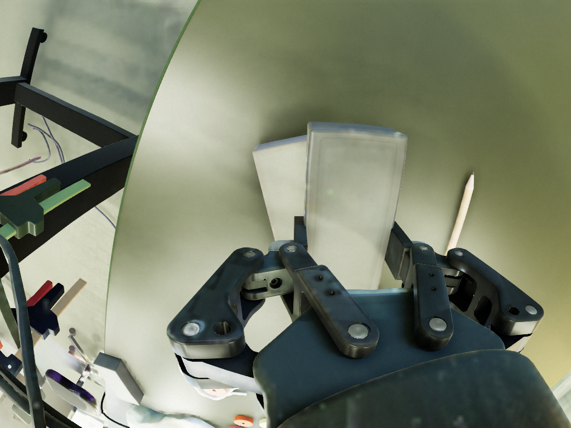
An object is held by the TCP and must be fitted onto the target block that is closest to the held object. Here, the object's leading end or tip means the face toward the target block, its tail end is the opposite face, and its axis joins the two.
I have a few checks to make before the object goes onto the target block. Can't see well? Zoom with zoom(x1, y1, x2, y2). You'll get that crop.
zoom(150, 50, 470, 370)
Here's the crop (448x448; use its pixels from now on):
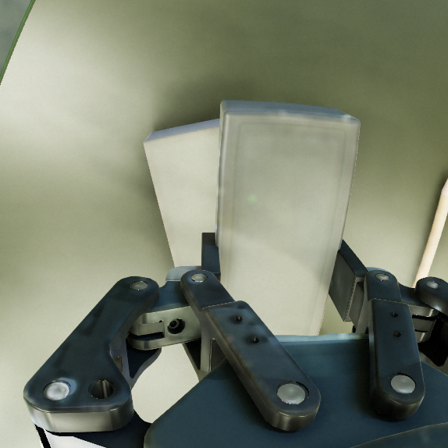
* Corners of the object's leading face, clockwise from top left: (220, 98), (336, 107), (296, 337), (208, 336)
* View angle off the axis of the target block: 27°
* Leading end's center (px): (267, 237)
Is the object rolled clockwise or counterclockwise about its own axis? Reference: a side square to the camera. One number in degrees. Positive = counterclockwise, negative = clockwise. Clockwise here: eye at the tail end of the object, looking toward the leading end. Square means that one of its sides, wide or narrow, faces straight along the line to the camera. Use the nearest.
-21
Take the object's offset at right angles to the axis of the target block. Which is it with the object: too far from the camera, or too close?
Too close to the camera, 11.1 mm.
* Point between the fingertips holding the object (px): (269, 252)
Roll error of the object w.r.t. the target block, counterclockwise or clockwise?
Clockwise
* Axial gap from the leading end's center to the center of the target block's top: 24.4 mm
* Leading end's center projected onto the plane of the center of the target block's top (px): (260, 217)
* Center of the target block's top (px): (213, 244)
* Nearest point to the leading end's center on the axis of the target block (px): (214, 266)
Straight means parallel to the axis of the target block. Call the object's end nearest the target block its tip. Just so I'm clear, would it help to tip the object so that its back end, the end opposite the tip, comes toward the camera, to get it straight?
Yes
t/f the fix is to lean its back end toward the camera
true
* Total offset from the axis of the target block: 29.3 mm
